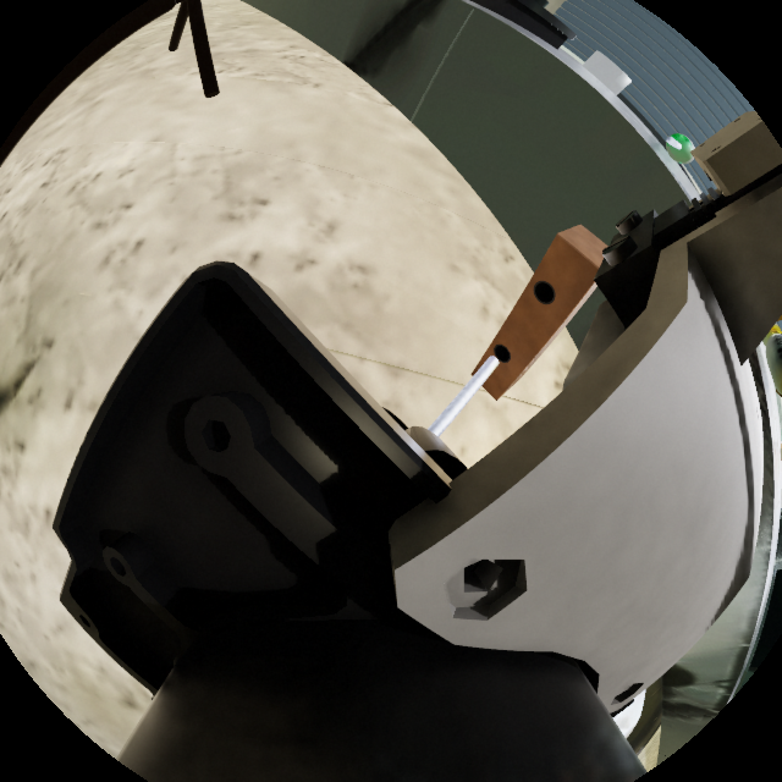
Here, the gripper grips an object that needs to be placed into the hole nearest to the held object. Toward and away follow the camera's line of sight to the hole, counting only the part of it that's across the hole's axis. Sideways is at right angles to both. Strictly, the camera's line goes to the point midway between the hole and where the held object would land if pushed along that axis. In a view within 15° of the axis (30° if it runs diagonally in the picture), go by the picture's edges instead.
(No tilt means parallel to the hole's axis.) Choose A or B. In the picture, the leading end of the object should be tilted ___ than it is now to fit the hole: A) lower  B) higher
A

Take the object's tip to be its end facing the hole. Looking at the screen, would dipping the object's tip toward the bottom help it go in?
Yes

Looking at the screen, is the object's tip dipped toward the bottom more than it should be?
No

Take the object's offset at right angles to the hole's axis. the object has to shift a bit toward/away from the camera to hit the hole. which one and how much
away, 1.5 mm

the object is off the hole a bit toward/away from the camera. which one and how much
toward, 1.5 mm

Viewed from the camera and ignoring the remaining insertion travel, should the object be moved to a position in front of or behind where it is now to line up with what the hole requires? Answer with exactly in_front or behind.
behind
